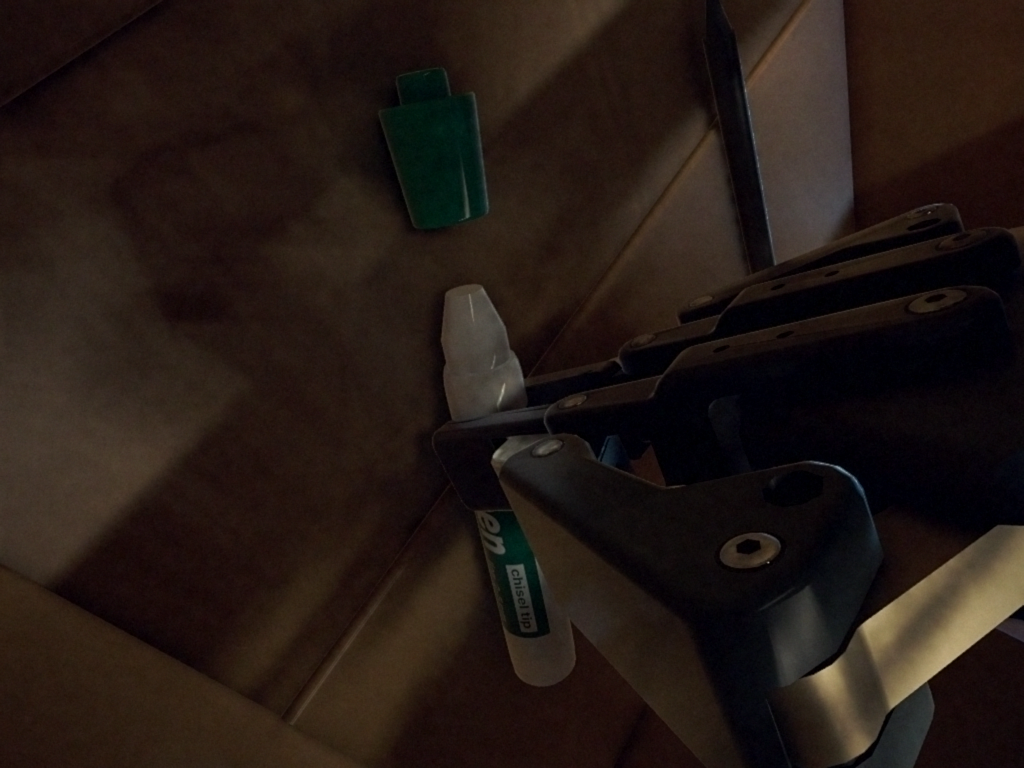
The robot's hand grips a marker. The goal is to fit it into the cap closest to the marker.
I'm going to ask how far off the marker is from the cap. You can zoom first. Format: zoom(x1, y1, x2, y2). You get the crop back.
zoom(300, 150, 600, 450)
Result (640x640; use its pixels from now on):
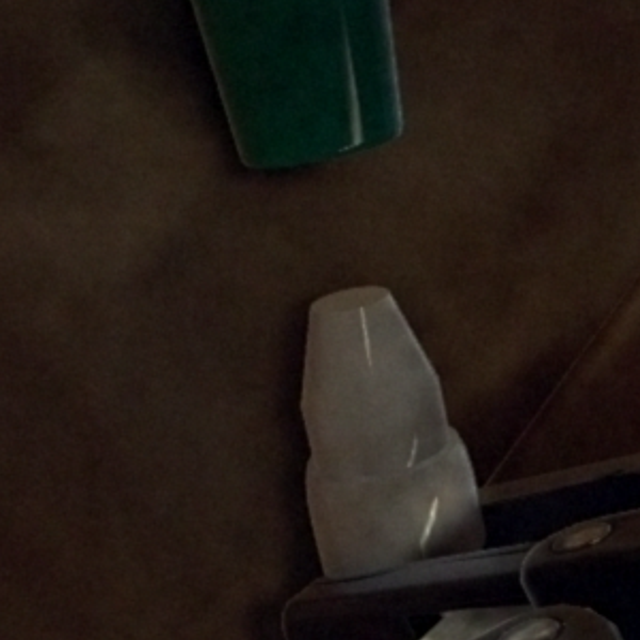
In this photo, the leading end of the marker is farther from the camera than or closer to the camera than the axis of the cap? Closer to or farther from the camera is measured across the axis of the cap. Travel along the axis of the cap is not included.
Closer
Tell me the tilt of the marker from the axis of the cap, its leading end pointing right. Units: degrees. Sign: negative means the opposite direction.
0
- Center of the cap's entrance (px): (323, 146)
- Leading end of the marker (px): (349, 299)
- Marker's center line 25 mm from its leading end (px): (398, 522)
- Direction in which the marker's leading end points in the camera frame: [-0.18, -0.90, -0.40]
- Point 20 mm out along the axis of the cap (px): (365, 339)
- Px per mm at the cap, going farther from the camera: 1.6
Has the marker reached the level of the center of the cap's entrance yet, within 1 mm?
No
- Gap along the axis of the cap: 14.7 mm
